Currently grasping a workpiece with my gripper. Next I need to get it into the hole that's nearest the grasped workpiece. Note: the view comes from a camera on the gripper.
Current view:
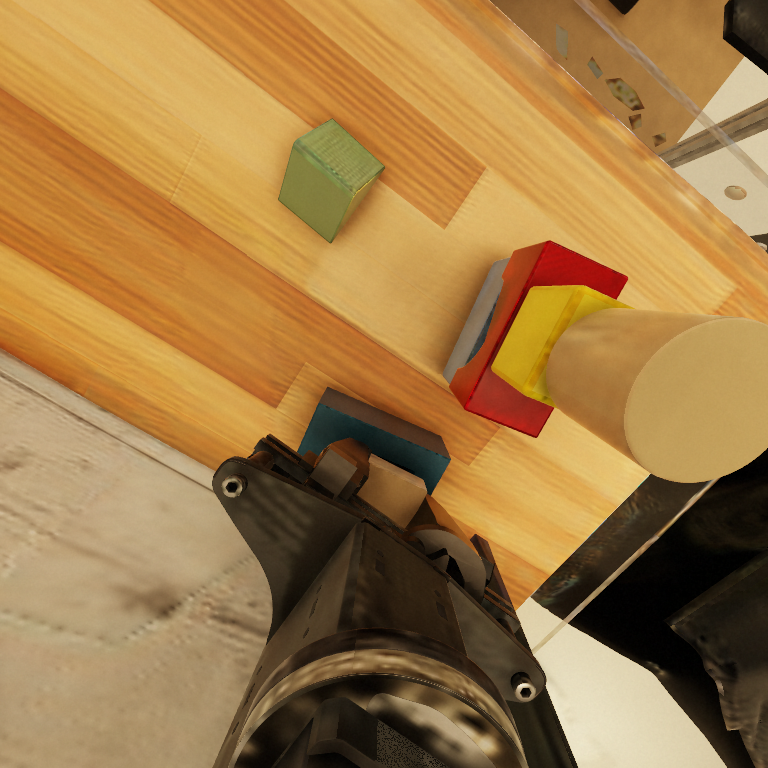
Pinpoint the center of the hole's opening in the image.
(370, 486)
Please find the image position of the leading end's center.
(380, 493)
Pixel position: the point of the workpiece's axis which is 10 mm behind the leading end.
(380, 502)
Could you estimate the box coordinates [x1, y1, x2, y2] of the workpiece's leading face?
[336, 450, 425, 536]
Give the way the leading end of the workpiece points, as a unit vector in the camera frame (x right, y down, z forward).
[0.01, -0.07, 1.00]
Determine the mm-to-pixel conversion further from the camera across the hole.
1.9
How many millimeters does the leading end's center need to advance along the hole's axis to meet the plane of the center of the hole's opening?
5 mm
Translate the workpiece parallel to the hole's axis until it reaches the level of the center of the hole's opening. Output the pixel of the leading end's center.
(380, 487)
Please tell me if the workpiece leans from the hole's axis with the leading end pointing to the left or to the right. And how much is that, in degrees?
2 degrees right
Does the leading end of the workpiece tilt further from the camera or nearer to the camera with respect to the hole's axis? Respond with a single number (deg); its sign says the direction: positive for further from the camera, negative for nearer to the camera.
11
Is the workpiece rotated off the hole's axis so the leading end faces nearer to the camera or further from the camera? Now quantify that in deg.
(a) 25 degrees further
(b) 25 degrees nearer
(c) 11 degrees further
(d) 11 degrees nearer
c
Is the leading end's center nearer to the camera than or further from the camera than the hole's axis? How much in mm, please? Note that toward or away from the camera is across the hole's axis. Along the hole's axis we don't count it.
0 mm
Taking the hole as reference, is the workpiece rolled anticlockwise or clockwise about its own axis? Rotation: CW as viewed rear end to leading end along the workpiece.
Clockwise
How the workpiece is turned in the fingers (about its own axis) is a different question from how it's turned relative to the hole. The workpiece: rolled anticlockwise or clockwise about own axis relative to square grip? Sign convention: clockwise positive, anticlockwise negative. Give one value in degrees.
-8
